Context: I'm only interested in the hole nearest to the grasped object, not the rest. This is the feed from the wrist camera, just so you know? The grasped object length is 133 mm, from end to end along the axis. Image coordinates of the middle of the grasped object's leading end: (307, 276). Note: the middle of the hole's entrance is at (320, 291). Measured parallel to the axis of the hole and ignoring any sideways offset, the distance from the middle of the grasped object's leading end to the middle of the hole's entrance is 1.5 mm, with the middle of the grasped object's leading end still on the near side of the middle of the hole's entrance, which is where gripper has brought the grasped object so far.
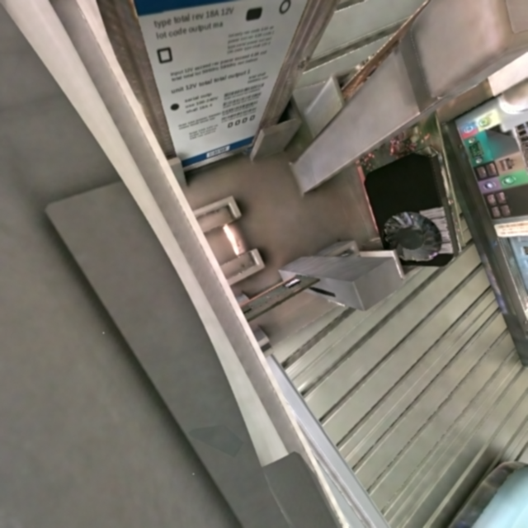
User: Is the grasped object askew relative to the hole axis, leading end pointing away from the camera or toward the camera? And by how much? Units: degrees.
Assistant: 0°
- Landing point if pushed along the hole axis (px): (309, 275)
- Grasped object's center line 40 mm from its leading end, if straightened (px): (254, 306)
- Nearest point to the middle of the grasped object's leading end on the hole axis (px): (318, 292)
